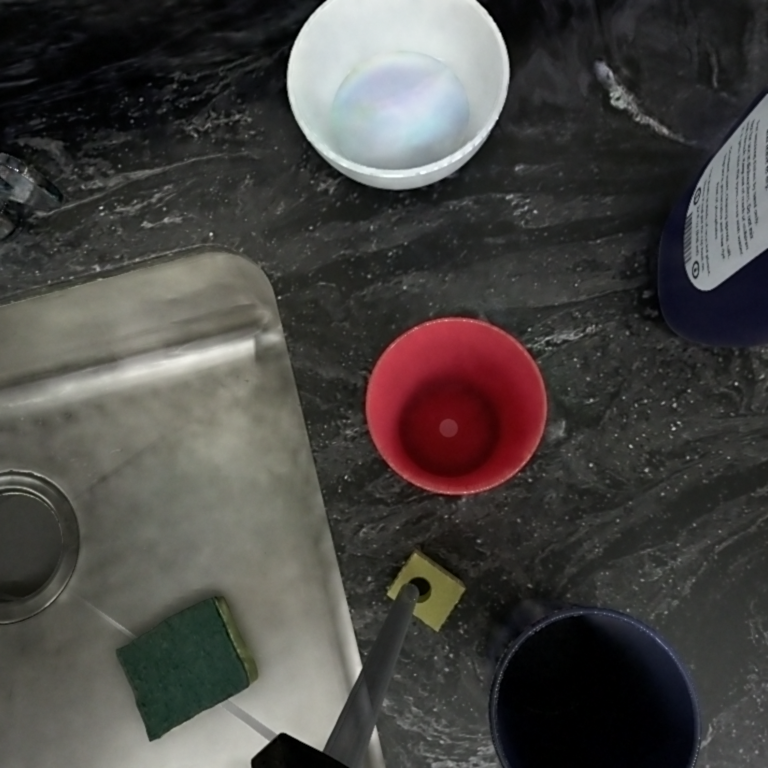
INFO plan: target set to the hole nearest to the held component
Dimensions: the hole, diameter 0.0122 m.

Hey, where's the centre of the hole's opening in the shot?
(418, 590)
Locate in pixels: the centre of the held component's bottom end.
(408, 593)
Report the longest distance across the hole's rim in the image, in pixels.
27 px
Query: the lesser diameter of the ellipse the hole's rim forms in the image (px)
25 px
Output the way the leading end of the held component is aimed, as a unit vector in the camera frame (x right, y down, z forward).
[0.12, 0.08, 0.99]
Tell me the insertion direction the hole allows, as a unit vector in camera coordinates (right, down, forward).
[0.06, 0.19, 0.98]
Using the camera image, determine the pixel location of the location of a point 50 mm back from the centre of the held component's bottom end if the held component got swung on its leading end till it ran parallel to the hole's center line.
(406, 607)
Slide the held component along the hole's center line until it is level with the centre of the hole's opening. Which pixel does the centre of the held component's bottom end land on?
(409, 591)
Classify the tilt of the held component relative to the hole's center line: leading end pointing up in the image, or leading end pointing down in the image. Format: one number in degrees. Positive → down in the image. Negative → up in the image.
-6
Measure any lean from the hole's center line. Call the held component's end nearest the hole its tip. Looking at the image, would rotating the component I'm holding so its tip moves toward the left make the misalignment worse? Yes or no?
No
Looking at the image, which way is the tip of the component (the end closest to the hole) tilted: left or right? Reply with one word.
right
